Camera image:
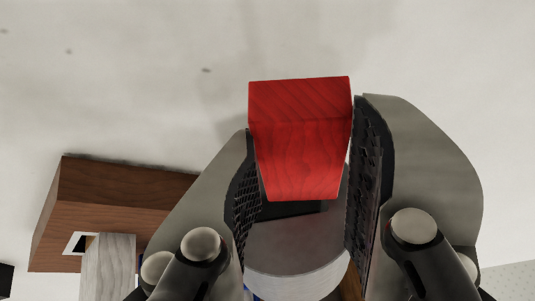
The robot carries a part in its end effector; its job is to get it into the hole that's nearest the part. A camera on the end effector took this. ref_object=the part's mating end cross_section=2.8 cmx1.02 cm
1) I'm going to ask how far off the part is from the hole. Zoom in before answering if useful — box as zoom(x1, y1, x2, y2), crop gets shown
zoom(210, 30, 440, 260)
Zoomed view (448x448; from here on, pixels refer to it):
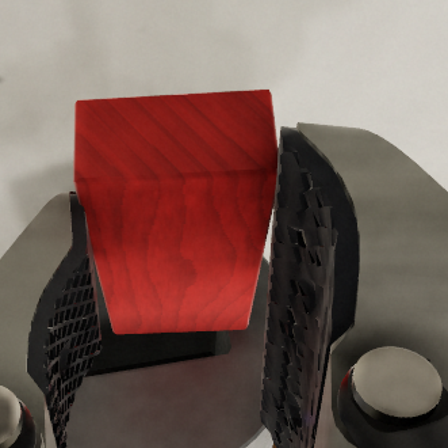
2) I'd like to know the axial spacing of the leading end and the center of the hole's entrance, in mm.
1 mm
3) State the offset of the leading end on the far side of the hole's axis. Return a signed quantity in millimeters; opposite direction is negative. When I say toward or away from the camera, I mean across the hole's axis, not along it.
1
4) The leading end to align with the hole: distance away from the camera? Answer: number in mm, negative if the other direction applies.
-1
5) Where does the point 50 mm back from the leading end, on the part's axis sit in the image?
[176, 199]
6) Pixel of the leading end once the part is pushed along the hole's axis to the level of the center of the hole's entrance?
[179, 322]
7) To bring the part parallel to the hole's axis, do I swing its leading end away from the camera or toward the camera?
toward
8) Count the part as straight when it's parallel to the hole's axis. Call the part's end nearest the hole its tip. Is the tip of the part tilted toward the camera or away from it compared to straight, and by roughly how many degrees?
Away from the camera, 2°
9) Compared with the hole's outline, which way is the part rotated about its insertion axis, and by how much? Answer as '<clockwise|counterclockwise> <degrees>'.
clockwise 8
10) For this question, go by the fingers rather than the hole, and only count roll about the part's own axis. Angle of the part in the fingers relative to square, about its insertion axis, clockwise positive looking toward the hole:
-2°
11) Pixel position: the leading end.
[179, 321]
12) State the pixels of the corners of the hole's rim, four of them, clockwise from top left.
[64, 311], [217, 285], [232, 352], [72, 379]
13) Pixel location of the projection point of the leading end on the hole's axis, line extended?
[146, 330]
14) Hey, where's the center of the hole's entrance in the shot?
[146, 331]
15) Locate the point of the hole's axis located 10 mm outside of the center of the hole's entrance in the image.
[144, 311]
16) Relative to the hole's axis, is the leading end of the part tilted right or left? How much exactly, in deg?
0°
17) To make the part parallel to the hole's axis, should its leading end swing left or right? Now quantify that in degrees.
0°
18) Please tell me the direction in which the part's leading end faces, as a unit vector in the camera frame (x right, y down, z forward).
[0.08, 0.47, 0.88]
